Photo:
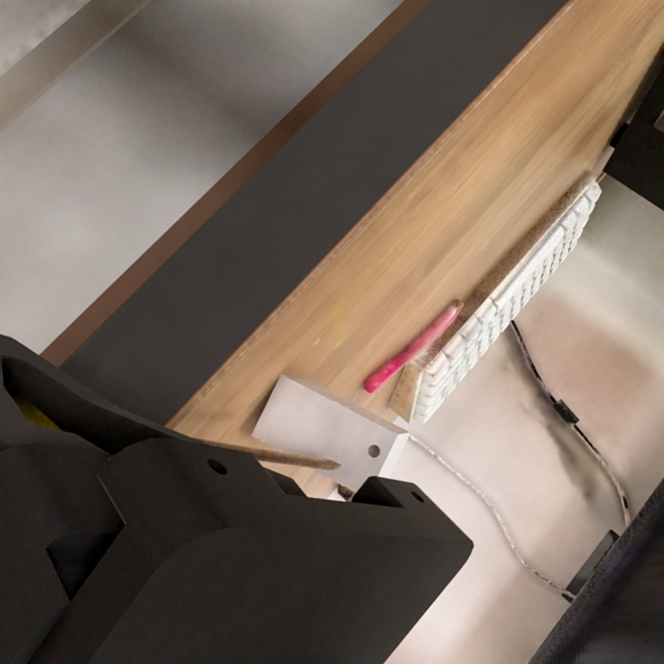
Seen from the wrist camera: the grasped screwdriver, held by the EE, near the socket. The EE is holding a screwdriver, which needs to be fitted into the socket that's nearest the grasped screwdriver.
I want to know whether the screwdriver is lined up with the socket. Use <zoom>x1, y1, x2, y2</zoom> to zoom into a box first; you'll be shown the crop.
<zoom>300, 410, 400, 510</zoom>
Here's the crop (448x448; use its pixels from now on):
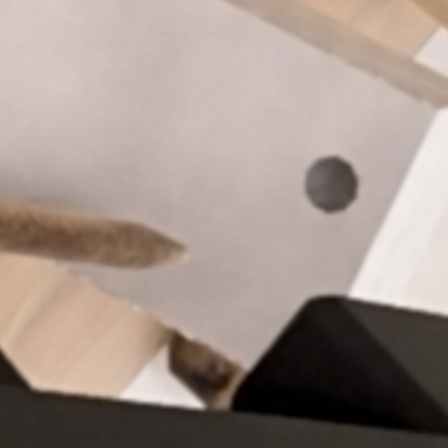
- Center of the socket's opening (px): [331, 184]
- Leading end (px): [182, 253]
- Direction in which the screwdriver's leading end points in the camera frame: [0.52, 0.24, 0.82]
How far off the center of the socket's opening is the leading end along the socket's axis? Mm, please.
Hard to tell from nearly end-on: about 2 to 33 mm. A look from the side would help.
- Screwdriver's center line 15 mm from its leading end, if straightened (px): [144, 264]
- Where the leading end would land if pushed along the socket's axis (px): [235, 237]
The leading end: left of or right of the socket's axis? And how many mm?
9 mm left
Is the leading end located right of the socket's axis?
No
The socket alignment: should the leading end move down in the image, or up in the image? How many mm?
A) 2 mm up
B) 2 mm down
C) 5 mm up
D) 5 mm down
C
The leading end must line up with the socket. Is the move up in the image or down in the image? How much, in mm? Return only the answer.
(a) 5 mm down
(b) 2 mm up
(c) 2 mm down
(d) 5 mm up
d
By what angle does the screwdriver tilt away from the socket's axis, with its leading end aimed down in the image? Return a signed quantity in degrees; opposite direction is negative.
8
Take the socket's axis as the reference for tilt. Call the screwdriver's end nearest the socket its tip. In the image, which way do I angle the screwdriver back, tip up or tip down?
Tip up
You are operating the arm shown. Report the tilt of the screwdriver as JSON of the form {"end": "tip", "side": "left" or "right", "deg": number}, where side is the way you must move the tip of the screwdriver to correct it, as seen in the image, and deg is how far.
{"end": "tip", "side": "left", "deg": 18}
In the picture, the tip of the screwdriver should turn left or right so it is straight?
left
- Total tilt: 20°
